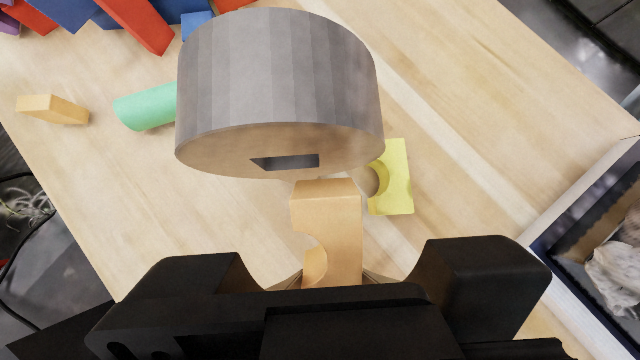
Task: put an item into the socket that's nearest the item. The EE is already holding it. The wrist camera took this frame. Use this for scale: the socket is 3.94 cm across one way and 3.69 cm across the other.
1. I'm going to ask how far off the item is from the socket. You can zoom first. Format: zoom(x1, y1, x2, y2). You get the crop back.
zoom(170, 50, 480, 360)
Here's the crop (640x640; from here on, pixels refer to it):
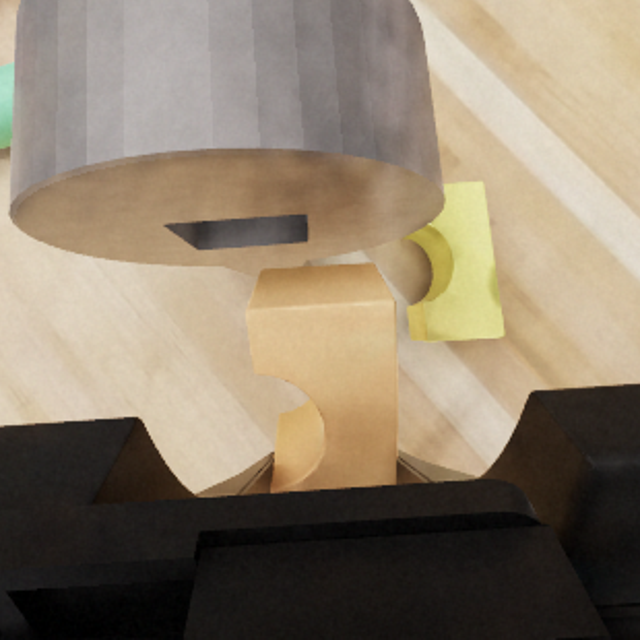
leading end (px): (318, 280)
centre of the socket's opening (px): (245, 234)
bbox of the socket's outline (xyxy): [161, 213, 308, 250]
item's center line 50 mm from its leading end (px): (328, 423)
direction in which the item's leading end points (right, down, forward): [-0.07, -0.94, -0.32]
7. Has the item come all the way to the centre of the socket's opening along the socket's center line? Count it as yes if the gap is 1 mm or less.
no
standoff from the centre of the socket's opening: 17.1 mm
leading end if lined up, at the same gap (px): (248, 288)
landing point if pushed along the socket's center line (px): (314, 223)
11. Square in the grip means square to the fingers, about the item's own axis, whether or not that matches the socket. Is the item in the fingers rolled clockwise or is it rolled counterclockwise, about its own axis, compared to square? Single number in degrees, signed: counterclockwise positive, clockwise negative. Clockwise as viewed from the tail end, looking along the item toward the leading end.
0.4
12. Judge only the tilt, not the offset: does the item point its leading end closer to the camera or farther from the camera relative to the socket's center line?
closer
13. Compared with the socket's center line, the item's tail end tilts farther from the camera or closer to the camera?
farther
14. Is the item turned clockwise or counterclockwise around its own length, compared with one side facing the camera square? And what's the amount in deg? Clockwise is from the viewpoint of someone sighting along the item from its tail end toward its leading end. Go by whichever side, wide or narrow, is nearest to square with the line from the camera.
clockwise, 0.3°
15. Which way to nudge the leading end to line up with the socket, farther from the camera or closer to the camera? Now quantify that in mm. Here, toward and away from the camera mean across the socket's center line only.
Hard to tell from this view: somewhere between 5.0 mm farther and 16.0 mm farther. I'd look again from closer, or from another side.
